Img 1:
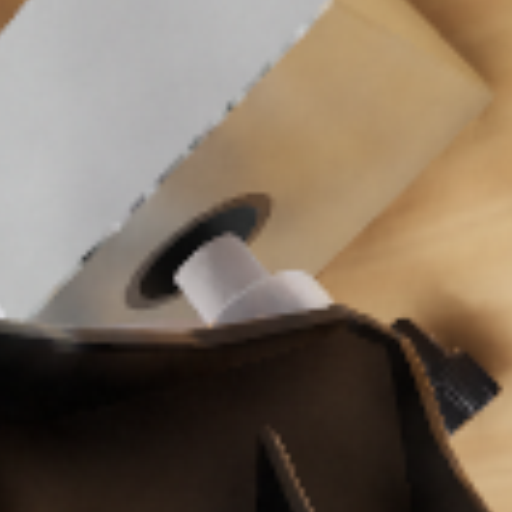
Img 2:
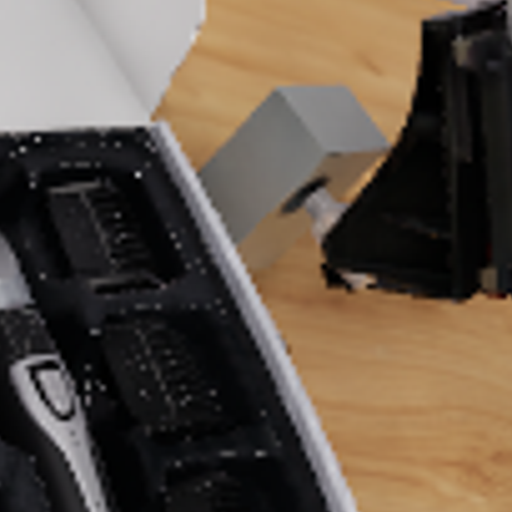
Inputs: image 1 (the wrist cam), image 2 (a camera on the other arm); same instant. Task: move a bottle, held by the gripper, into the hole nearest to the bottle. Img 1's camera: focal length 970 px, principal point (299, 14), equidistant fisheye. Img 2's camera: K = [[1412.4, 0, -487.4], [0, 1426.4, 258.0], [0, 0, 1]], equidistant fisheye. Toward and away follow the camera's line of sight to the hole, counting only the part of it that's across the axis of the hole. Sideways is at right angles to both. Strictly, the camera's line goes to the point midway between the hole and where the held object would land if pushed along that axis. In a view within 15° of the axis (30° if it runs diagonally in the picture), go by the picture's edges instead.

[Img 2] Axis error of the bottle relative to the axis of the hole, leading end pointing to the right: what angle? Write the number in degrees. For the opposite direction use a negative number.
-3

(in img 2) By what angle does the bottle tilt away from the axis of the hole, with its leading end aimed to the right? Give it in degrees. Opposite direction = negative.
-3

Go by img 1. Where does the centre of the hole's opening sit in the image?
(199, 253)

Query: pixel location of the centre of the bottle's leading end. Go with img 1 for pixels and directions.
(207, 260)

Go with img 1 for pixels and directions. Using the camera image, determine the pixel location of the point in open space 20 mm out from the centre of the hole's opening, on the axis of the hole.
(276, 354)

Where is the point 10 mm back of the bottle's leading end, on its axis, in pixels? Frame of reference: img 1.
(246, 309)

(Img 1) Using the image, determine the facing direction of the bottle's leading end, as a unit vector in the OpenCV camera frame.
[-0.61, -0.62, 0.49]

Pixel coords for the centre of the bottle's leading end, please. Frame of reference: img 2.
(313, 196)

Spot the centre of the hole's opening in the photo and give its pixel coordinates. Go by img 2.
(304, 195)

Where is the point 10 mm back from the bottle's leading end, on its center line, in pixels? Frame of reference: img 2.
(327, 215)

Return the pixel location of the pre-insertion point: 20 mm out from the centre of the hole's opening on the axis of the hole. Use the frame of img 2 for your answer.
(331, 234)

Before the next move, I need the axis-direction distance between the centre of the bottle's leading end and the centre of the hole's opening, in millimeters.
2.6 mm

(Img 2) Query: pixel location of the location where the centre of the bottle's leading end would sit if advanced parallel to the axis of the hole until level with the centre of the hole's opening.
(309, 191)

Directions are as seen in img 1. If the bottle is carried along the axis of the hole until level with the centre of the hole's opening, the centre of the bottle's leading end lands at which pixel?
(198, 247)

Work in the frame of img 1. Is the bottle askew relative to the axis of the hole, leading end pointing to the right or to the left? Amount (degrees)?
Left, 1 deg
